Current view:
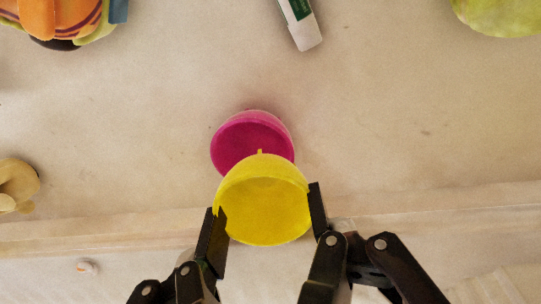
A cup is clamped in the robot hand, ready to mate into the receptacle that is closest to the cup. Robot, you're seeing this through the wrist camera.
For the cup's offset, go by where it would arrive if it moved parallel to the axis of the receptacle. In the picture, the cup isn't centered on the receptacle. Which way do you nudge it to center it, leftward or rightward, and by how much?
Leftward, 11.5 mm
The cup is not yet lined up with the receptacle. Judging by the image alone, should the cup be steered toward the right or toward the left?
Toward the left
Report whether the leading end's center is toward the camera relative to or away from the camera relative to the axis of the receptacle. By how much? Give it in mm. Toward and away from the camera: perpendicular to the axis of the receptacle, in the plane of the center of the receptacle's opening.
Away, 5.8 mm
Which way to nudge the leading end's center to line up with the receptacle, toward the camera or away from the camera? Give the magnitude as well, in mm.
Toward, 5.8 mm
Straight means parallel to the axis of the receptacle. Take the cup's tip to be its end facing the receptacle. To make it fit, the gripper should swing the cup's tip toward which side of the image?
Right
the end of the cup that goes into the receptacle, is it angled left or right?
left
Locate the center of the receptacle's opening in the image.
[251, 157]
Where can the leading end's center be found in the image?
[265, 175]
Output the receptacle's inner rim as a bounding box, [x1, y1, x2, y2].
[213, 122, 291, 186]
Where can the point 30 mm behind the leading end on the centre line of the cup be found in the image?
[264, 208]
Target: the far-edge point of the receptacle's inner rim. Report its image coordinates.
[246, 186]
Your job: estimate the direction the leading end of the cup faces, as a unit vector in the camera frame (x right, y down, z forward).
[0.00, -0.56, 0.83]
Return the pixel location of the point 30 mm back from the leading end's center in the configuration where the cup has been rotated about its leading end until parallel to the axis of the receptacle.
[260, 208]
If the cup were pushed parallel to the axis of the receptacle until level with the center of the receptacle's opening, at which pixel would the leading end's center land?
[266, 166]
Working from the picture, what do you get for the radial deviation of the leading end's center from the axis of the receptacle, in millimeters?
12.9 mm
